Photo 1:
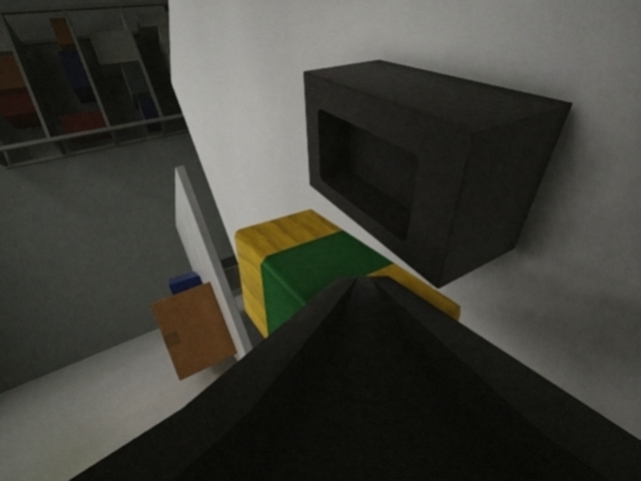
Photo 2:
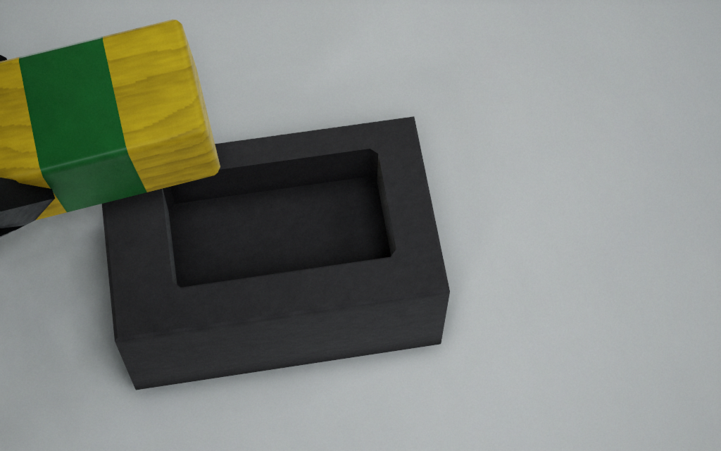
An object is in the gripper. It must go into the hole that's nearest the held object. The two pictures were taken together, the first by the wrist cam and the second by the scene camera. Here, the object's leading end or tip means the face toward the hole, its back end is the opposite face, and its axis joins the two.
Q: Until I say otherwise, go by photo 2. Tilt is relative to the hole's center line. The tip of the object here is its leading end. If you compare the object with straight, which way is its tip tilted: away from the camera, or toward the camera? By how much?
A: Away from the camera, 5 degrees

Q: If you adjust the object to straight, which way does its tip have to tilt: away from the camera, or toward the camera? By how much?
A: Toward the camera, 5 degrees

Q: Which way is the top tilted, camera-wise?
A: Toward the camera.

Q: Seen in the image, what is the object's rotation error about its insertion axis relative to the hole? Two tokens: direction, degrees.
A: anticlockwise 5

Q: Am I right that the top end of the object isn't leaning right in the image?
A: Yes

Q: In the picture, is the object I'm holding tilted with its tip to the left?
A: No

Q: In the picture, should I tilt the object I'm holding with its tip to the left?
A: Yes

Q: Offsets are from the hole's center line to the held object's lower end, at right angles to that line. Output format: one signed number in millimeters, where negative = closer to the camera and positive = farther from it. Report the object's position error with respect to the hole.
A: 13.3

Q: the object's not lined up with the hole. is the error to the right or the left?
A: to the left

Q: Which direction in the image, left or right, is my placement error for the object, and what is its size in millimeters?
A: Left, 32.9 mm

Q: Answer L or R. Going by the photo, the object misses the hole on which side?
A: L
